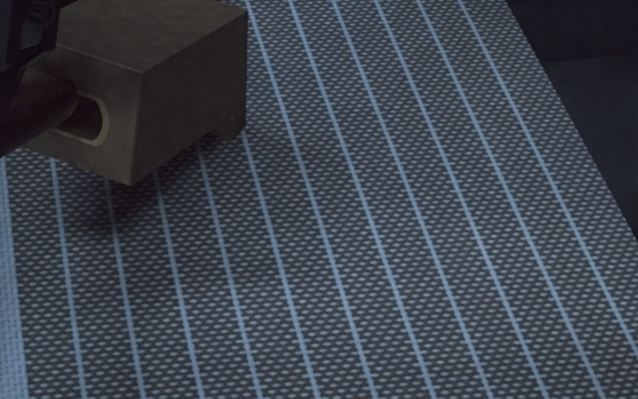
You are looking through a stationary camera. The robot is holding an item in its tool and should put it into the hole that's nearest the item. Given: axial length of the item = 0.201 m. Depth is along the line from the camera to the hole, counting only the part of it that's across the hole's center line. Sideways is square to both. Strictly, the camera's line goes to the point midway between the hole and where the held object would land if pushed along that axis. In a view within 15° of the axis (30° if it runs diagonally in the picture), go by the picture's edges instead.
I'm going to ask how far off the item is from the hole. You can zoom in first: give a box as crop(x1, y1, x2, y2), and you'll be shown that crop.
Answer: crop(0, 0, 200, 200)
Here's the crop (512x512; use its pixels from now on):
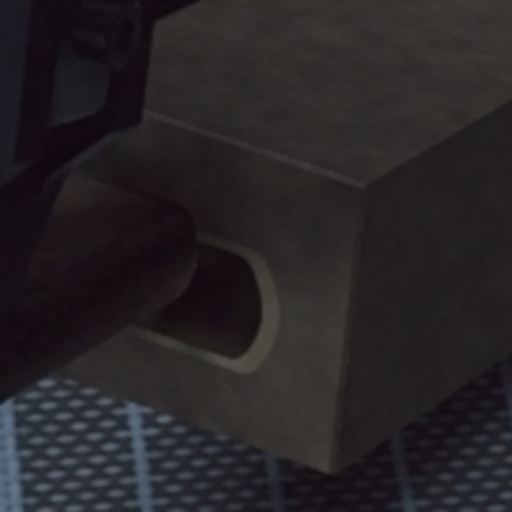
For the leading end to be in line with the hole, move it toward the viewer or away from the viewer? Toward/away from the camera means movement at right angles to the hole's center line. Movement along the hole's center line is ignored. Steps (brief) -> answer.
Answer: Leading end at (120, 225), hole at (173, 286)
Gap along the axis ≈ 0.8 mm
Pushed straight in, it lands at (125, 223)
Its miss has a component of 9.9 px away from the viewer
Scale that way ≈ 8.59 px/mm
Offset = 9.9 / 8.59 = 1.2 mm
=> toward
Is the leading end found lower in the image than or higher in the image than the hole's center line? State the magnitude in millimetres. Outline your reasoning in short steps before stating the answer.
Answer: Leading end at (120, 225), hole at (173, 286)
Gap along the axis ≈ 0.8 mm
Pushed straight in, it lands at (125, 223)
Its miss has a component of 78.4 px toward the top of the picture
Scale that way ≈ 11.0 px/mm
Offset = 78.4 / 11.0 = 7.1 mm
=> higher, 7.1 mm
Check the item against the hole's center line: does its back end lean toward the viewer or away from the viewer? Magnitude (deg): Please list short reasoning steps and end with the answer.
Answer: If it were straight, the item would be seen about 39° from end-on
It's seen about 33° from end-on
Its back end leans 39 - 33 = 6° toward the viewer, so its leading end points away from the viewer
=> toward, 6°
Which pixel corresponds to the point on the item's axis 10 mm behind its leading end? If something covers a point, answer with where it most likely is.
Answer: (68, 256)
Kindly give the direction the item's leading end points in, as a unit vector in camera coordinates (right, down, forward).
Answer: [0.33, -0.34, 0.88]
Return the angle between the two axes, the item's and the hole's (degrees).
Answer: 6°
